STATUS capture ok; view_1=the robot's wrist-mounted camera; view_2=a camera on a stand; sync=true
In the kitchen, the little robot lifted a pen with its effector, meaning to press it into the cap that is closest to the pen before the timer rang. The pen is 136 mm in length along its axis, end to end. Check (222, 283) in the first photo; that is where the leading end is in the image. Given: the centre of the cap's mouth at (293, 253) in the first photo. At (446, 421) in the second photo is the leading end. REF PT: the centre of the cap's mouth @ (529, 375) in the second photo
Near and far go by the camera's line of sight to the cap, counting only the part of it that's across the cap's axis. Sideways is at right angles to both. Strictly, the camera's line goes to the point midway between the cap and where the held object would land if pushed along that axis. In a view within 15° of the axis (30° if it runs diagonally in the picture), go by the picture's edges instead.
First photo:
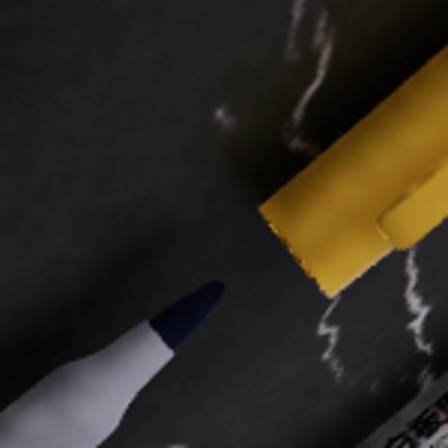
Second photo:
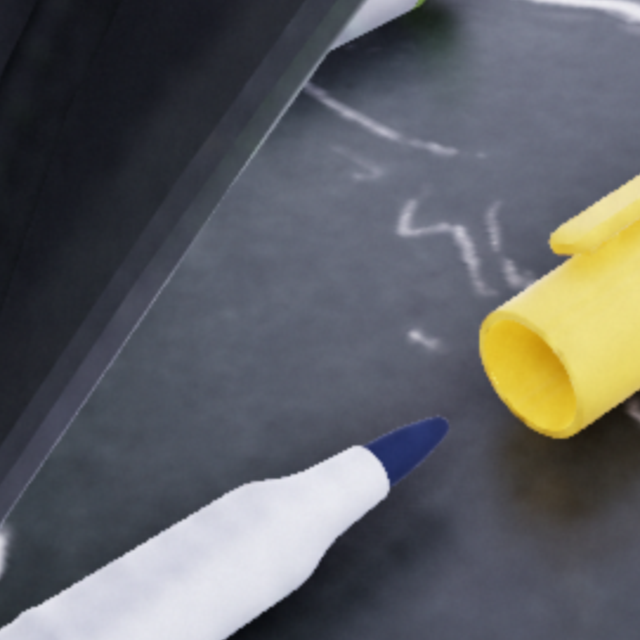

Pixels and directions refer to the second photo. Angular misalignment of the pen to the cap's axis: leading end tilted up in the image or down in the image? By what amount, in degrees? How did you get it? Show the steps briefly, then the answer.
Leading end at (446, 421)
20 mm back along its center line: (232, 559)
If it were straight, that would be at (233, 568)
The difference has a component of 7.6 px up in the image
At about 14.84 px/mm, that's 7.6 / 14.84 = 0.5 mm
Its rear end leans asin(0.5 / 20) = 1° that way, so its leading end points down in the image
Answer: 1° down
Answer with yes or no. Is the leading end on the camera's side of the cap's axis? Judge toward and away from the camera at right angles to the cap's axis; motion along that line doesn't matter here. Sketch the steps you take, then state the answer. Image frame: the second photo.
The second photo: leading end at (446, 421), cap at (529, 375)
The first photo: leading end at (222, 283), cap at (293, 253)
Let g be the gap along the axis, d the offset away from the second photo's camera, and s the offset downward in the second photo
s ≈ -0.7 mm
In the second photo it looks 6.9 mm out along the axis: 0.85 g + 0.52 d = 6.9
In the first photo it looks -2.0 mm across the axis (down is positive): -0.99 d - 0.15 s = -2.0
Solving: g = 6.8 mm, d = 2.1 mm
Answer: no
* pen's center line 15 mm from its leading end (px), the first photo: (98, 388)
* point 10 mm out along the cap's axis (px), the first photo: (208, 321)
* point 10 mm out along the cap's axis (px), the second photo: (430, 444)
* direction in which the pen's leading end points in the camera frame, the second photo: [0.77, -0.44, 0.47]
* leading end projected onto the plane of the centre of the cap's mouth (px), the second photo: (511, 376)
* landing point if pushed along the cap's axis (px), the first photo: (280, 237)
